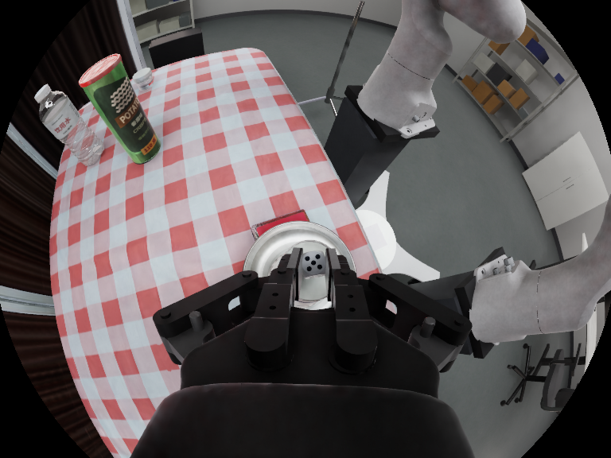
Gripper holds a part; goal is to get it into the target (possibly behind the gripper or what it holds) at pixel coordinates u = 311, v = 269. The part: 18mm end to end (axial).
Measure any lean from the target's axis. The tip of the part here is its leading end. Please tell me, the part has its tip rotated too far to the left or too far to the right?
Too far to the right.
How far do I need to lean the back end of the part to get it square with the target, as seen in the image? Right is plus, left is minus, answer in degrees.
12°
